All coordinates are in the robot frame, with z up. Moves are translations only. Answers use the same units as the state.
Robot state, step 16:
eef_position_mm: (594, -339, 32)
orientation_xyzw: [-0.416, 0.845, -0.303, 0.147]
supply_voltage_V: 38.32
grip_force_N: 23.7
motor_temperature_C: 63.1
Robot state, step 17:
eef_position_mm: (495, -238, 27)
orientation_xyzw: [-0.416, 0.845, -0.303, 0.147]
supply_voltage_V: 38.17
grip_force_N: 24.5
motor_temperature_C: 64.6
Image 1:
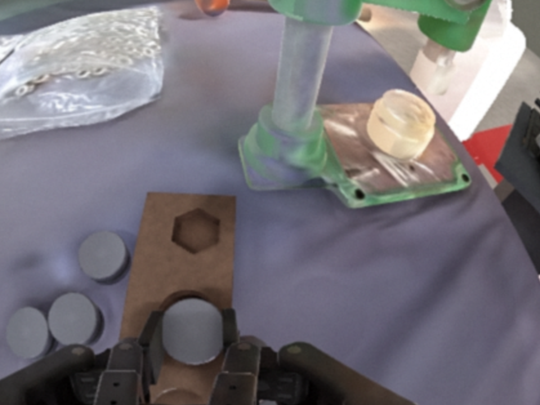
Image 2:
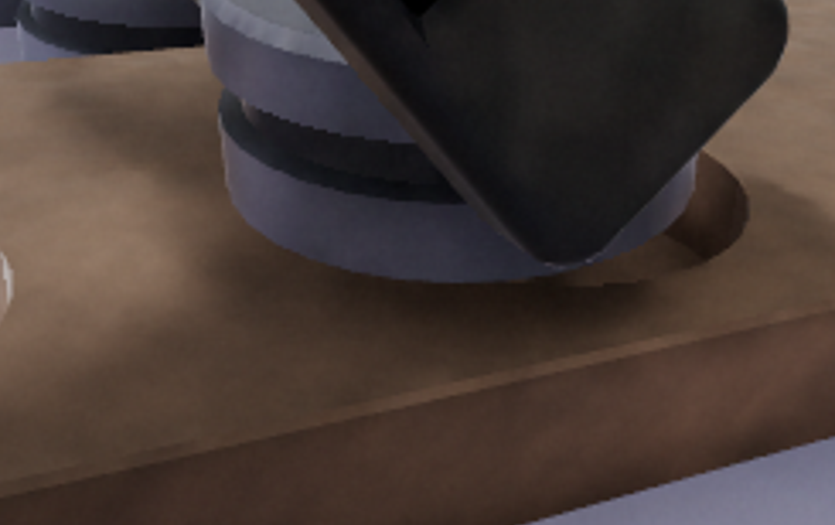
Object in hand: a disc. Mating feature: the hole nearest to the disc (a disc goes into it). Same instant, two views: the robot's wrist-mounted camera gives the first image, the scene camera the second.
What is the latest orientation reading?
[-0.416, 0.845, -0.303, 0.147]
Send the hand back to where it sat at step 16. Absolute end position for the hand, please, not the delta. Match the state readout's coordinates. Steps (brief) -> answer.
Now at (495, -238, 27)
Move by (99, -101, 5)
x: 495 + 99 = 594
y: -238 - 101 = -339
z: 27 + 5 = 32
Answer: (594, -339, 32)
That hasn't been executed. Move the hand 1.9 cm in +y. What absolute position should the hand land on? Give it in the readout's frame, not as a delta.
(495, -219, 27)
